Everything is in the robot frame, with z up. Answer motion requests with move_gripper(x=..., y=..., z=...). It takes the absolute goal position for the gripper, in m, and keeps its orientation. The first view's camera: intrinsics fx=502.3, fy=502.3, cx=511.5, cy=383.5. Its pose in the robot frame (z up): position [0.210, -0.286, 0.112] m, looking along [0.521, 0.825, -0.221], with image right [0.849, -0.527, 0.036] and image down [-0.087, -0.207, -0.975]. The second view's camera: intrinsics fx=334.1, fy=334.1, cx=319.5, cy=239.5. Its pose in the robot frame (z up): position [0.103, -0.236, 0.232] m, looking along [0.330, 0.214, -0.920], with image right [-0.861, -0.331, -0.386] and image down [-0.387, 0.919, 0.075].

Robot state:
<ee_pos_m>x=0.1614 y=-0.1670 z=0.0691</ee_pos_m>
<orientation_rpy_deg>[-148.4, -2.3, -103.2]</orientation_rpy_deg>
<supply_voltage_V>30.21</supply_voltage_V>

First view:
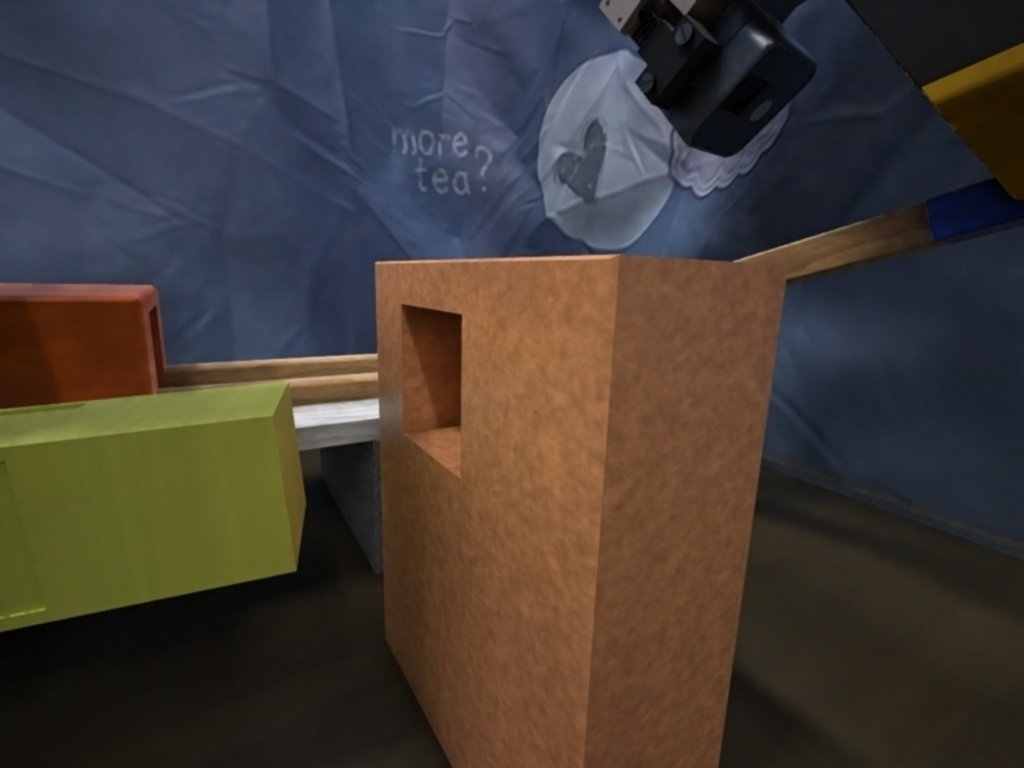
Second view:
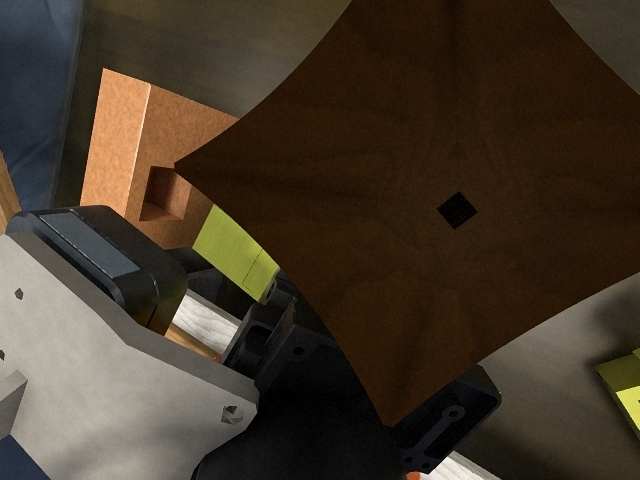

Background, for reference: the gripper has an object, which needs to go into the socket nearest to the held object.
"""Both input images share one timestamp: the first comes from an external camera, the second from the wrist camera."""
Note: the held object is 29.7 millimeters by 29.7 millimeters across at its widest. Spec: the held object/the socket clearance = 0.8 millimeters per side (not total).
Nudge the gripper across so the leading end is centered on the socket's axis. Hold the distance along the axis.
move_gripper(x=0.1614, y=-0.1751, z=0.0859)
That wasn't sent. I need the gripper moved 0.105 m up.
move_gripper(x=0.1614, y=-0.1670, z=0.1741)
